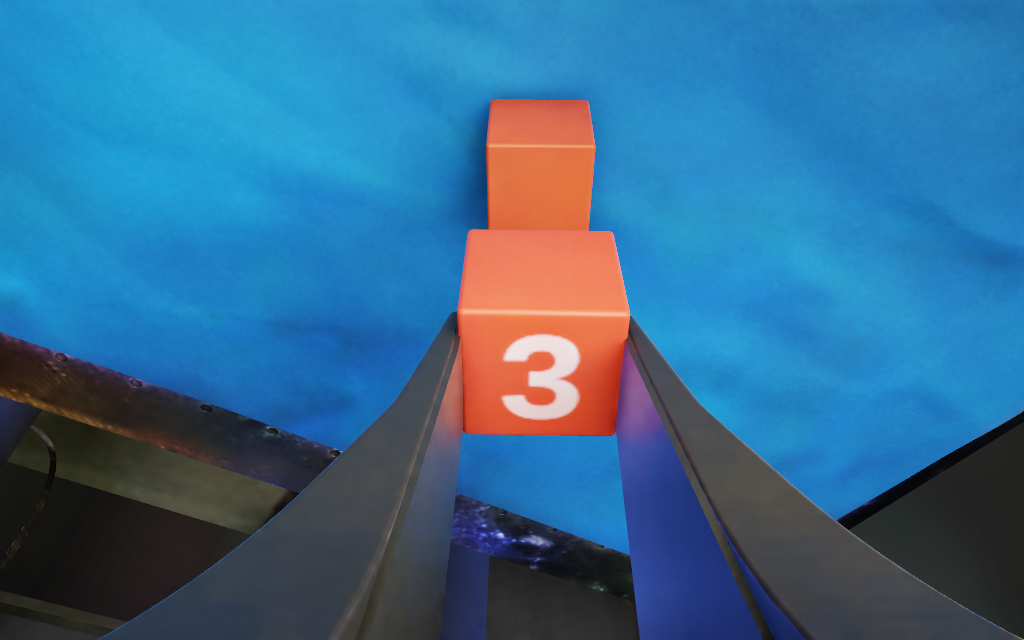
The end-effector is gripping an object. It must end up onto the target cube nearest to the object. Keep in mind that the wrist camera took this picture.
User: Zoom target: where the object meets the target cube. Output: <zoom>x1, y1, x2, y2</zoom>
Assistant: <zoom>150, 0, 720, 570</zoom>
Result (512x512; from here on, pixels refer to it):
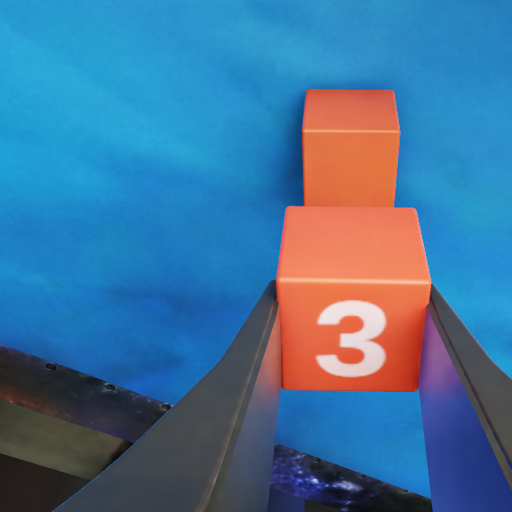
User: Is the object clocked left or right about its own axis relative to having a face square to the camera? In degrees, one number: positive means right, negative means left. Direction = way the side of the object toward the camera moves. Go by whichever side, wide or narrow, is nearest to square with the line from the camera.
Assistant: +3
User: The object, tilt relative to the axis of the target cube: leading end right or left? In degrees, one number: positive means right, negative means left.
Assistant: 0
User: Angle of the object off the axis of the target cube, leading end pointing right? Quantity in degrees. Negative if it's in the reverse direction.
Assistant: 0
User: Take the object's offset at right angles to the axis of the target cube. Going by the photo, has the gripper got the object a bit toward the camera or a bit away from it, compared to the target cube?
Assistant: A bit toward the camera, 9 mm.
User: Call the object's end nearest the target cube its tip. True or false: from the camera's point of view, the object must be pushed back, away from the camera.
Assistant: True
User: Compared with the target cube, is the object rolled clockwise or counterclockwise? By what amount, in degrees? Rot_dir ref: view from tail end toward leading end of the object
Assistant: 0 degrees
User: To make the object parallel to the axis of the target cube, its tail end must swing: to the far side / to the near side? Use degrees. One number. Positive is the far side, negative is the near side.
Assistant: +5
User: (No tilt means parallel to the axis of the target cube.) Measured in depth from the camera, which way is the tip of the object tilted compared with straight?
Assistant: Away from the camera
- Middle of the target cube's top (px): (349, 173)
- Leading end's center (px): (349, 260)
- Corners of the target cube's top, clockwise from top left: (301, 129), (401, 130), (394, 213), (303, 212)
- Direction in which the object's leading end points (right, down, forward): [0.01, -0.58, 0.81]
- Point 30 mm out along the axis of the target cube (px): (350, 229)
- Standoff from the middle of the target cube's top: 0.055 m
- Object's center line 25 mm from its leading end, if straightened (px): (350, 333)
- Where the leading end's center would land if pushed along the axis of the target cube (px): (347, 147)
